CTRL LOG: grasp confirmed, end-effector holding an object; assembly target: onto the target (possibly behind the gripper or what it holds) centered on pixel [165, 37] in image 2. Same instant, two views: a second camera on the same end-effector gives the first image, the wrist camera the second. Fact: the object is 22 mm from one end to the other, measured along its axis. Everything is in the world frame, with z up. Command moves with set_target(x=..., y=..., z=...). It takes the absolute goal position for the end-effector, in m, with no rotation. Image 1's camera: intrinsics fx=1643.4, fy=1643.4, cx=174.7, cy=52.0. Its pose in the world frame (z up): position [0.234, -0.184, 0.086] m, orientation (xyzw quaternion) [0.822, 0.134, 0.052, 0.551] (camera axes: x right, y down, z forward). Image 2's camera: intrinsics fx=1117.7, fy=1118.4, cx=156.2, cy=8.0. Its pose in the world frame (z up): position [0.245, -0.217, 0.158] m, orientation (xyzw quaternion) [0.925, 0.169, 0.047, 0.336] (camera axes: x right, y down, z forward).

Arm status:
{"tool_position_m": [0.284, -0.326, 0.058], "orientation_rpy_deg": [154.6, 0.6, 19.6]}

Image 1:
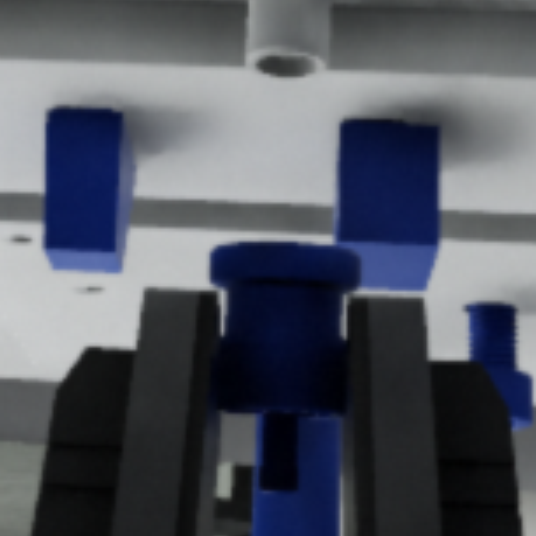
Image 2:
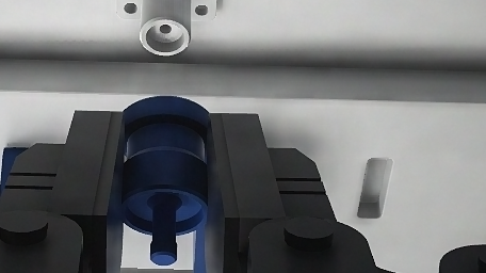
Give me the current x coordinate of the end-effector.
0.284 m
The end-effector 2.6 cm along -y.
set_target(x=0.284, y=-0.352, z=0.058)
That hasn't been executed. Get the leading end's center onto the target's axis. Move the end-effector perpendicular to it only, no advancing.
set_target(x=0.284, y=-0.326, z=0.058)
